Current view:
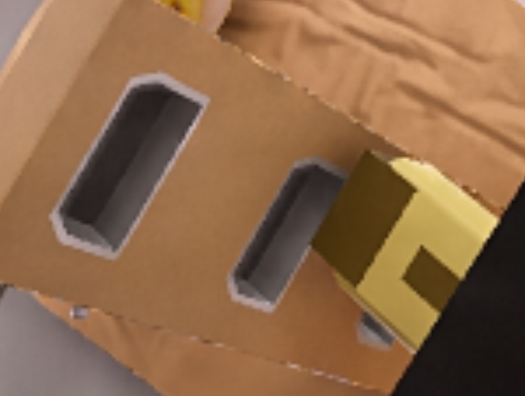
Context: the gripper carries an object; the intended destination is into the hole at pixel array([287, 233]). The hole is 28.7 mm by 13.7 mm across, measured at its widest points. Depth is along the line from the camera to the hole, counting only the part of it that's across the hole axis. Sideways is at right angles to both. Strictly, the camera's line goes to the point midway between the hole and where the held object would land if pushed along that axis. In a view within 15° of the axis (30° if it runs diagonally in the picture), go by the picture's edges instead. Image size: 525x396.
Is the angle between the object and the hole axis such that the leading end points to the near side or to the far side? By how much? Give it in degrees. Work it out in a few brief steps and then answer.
If it were straight, the object would be seen about 46° from end-on
It's seen about 55° from end-on
Its rear end leans 55 - 46 = 9° to the far side, so its leading end points to the near side
Answer: near side, 9 degrees

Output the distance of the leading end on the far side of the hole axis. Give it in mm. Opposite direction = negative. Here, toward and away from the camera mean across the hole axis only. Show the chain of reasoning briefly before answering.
Leading end at (357, 201), hole at (287, 233)
Gap along the axis ≈ 4.3 mm
Pushed straight in, it lands at (344, 192)
Its miss has a component of 22.8 px to the far side
Scale that way ≈ 3.65 px/mm
Offset = 22.8 / 3.65 = 6.2 mm
Answer: 6.2

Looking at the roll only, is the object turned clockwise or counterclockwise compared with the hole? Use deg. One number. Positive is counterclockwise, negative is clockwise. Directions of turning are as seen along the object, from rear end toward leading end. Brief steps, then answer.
Across its leading end, its midline runs from (329, 248) to (385, 154)
Matched to the hole, that would run from (325, 246) to (389, 155)
So it's rolled about 7° counterclockwise
Answer: 7

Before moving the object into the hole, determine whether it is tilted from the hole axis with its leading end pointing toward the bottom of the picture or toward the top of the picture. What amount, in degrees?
up, 6 degrees

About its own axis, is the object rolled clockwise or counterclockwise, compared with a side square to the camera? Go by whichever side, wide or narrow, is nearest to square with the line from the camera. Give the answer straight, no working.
counterclockwise
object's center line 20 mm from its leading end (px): (424, 260)
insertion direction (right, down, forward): [-0.62, -0.34, 0.71]
